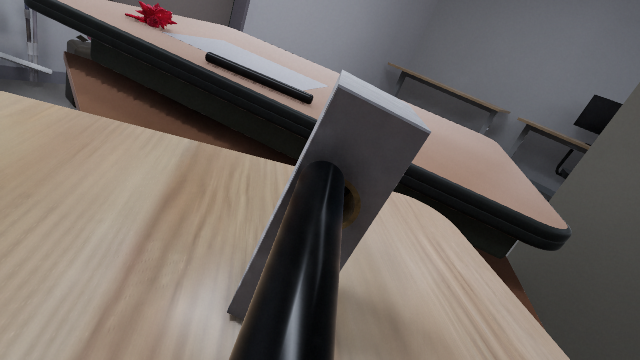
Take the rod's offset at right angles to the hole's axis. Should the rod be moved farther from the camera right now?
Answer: Yes
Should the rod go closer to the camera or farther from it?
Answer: Farther
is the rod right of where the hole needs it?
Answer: no
